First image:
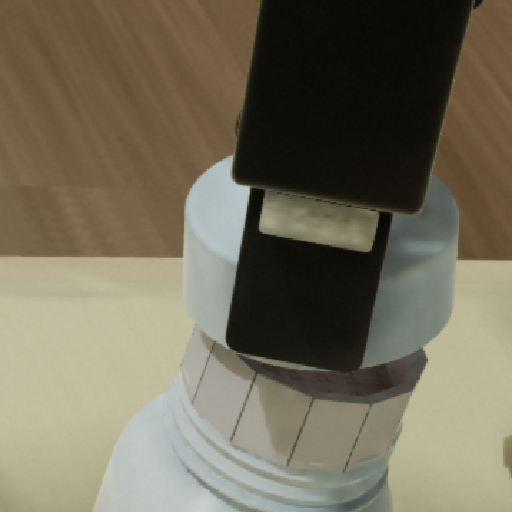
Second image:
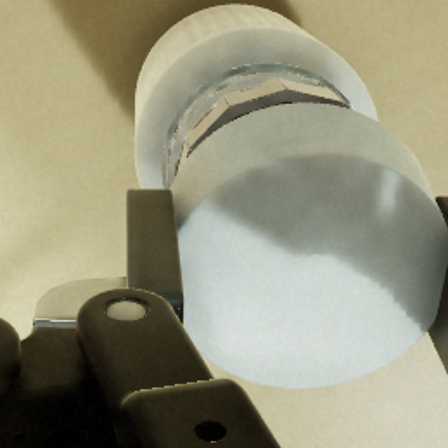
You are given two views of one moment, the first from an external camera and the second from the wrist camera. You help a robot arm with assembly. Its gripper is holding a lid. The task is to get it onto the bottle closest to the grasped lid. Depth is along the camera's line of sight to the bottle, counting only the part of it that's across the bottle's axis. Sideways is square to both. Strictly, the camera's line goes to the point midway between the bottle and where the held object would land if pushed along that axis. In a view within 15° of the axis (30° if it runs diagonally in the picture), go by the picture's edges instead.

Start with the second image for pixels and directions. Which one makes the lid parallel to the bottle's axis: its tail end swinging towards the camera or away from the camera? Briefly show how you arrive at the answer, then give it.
Leading end at (296, 222)
10 mm back along its center line: (303, 255)
If it were straight, that would be at (305, 240)
The difference has a component of 13.7 px away from the camera
At about 6.0 px/mm, that's 13.7 / 6.0 = 2.3 mm
Its tail end leans asin(2.3 / 10) = 13° that way, so its leading end points towards the camera
=> towards

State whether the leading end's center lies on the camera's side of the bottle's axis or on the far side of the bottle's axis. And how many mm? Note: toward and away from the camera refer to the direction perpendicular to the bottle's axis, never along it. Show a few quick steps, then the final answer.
The second image: leading end at (296, 222), bottle at (287, 199)
The first image: leading end at (318, 295), bottle at (317, 329)
Let g be the gap along the axis, d the offset away from the second image's camera, and s the offset to the right in the second image
s ≈ -0.5 mm
In the second image it looks 4.0 mm out along the axis: 0.3 g + 0.95 d = 4.0
In the first image it looks 5.2 mm out along the axis: 0.83 g - 0.33 d - 0.44 s = 5.2
Solving: g = 6.8 mm, d = 2.1 mm
=> 2.1 mm to the far side
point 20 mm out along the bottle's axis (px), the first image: (354, 232)
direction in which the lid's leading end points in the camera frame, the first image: [-0.01, 0.83, 0.55]
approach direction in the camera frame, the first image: [-0.28, 0.78, 0.56]
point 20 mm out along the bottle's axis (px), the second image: (305, 234)
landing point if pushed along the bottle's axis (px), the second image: (290, 210)
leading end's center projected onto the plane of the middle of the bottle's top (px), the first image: (305, 327)

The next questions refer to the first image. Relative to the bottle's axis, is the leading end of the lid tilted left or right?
right

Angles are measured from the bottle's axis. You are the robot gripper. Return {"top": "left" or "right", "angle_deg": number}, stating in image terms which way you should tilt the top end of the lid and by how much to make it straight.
{"top": "right", "angle_deg": 15}

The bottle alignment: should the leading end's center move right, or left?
right
